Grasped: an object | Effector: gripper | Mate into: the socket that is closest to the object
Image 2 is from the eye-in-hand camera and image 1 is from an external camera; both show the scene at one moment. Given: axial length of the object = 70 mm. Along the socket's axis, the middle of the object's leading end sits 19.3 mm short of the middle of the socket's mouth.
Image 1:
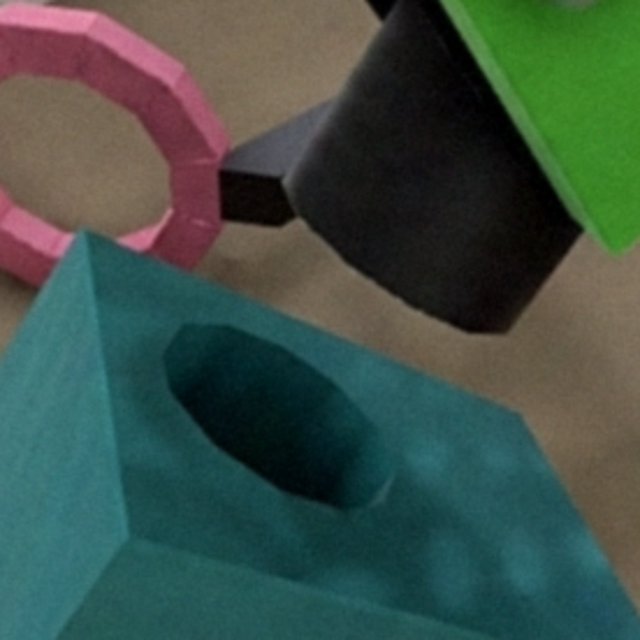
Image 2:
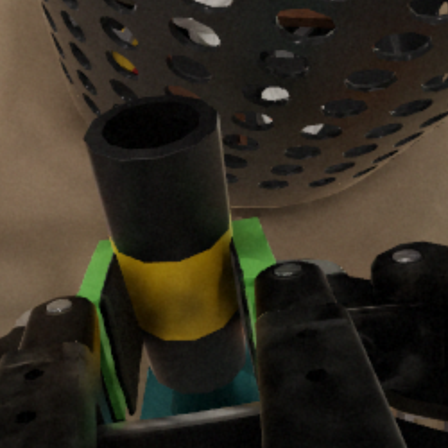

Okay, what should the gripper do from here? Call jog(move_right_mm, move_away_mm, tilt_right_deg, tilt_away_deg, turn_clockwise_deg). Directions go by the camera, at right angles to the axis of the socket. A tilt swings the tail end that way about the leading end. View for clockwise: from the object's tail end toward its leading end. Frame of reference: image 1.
jog(-0.1, -4.3, 1, -1, 0)
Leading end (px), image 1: (398, 252)
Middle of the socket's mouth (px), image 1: (282, 410)
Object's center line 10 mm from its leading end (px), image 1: (455, 170)
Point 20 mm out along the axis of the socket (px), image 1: (394, 256)
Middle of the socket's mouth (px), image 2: (217, 400)
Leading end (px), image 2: (197, 354)
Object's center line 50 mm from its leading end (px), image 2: (166, 207)
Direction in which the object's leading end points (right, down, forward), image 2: [0.08, 0.87, 0.49]
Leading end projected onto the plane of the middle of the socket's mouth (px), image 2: (205, 394)
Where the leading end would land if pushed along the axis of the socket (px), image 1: (293, 396)
